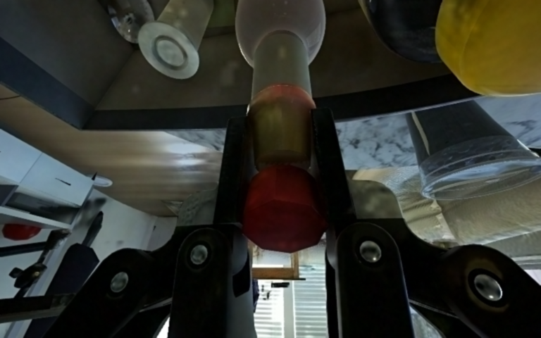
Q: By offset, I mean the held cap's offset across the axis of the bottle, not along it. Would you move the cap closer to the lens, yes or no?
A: Yes
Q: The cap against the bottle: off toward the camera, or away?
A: away
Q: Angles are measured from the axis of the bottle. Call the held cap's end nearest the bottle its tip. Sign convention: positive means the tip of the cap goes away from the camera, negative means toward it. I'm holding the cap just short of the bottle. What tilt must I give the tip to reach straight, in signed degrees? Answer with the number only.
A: -24
